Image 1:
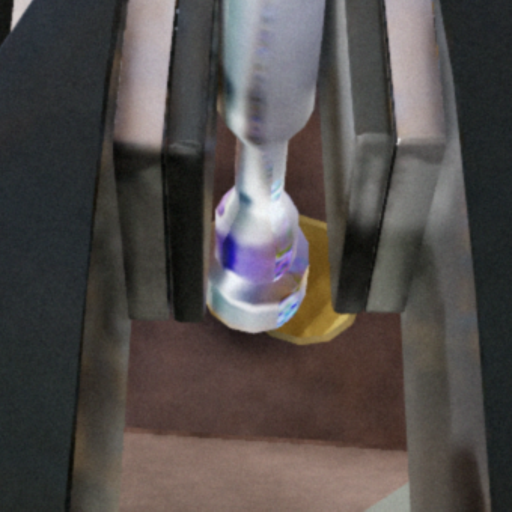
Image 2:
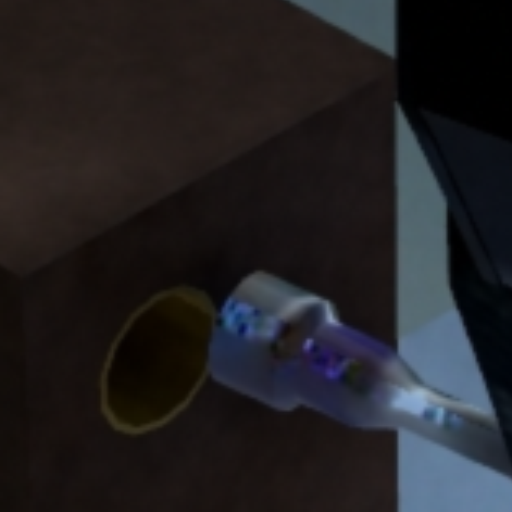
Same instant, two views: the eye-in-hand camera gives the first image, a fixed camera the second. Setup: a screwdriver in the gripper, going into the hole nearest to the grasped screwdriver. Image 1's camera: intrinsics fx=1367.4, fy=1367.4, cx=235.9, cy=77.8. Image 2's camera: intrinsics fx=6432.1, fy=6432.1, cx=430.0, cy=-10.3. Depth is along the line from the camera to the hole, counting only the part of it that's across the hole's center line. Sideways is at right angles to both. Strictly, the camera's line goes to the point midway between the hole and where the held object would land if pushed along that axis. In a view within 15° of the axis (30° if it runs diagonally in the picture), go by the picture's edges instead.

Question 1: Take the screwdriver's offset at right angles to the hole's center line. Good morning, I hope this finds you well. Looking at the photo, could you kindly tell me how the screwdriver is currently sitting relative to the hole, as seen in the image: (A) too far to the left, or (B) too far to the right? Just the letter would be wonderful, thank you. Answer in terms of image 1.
A

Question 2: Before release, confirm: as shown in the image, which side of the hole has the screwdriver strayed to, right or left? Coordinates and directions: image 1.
Left

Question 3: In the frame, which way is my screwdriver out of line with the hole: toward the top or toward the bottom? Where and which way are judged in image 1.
bottom

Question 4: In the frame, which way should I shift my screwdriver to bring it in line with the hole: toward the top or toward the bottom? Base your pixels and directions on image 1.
top

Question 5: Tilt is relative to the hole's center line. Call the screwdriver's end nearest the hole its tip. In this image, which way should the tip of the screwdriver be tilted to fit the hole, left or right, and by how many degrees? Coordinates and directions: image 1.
Left, 12 degrees

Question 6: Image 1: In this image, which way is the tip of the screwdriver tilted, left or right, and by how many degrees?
Right, 12 degrees

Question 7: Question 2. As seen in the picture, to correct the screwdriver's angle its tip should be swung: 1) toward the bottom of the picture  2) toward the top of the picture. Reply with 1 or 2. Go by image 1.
2
